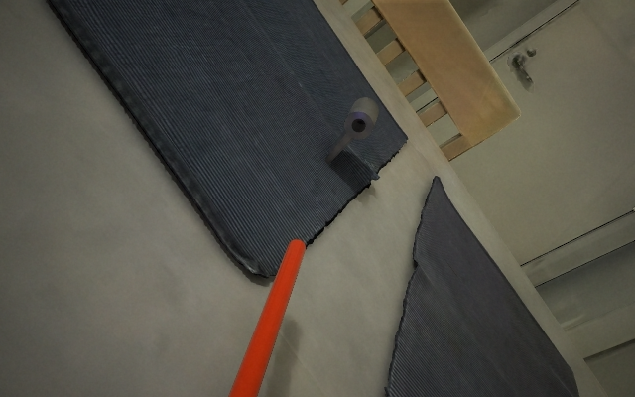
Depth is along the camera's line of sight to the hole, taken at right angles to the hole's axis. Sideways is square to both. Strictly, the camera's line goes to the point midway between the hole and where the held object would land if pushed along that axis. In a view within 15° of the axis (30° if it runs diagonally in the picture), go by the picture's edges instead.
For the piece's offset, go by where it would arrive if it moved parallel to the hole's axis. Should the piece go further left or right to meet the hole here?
right
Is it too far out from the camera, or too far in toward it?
Too far out from the camera, 8 mm.
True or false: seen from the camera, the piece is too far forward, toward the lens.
False
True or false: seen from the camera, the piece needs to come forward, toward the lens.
True
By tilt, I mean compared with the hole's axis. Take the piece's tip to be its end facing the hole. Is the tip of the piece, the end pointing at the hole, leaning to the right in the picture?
No
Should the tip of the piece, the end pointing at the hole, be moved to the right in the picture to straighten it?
Yes
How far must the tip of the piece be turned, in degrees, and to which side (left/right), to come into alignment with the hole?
3 degrees, right
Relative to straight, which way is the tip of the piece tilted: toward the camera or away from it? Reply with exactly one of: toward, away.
away
